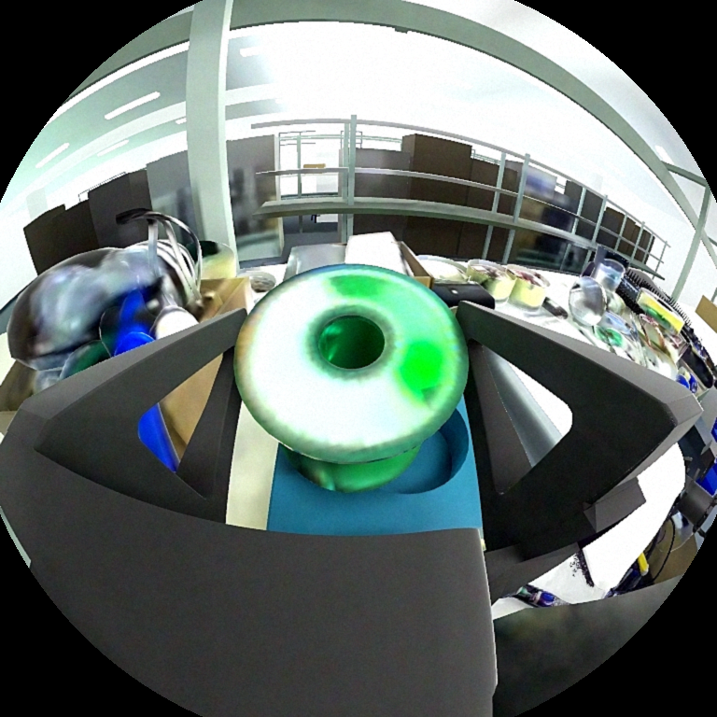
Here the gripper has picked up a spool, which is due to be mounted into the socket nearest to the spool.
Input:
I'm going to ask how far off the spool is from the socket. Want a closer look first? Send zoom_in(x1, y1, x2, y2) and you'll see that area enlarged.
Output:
zoom_in(130, 180, 550, 600)
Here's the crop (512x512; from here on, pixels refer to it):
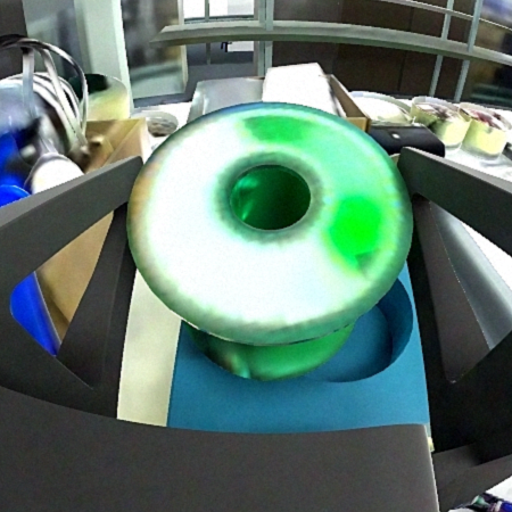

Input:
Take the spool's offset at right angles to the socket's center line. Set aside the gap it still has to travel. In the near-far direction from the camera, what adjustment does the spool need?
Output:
Move it farther from the camera.

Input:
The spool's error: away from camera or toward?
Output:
Toward the camera.

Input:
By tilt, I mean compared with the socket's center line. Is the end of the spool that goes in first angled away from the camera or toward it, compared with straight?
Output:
away

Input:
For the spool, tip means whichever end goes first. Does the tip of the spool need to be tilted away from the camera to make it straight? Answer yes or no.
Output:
no

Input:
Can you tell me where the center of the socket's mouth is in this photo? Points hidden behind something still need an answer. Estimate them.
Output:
(334, 304)

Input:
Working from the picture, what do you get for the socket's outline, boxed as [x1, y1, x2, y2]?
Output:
[250, 244, 412, 382]

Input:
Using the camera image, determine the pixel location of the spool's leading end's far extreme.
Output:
(286, 216)

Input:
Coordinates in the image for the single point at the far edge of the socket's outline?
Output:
(339, 245)

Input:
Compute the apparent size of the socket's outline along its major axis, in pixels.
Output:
164

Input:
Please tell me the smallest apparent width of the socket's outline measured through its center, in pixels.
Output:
135

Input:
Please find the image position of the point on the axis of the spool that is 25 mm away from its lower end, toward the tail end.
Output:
(269, 268)

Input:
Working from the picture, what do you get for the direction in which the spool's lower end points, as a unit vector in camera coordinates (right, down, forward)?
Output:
[-0.03, 0.54, 0.84]

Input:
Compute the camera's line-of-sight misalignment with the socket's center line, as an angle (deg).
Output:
35
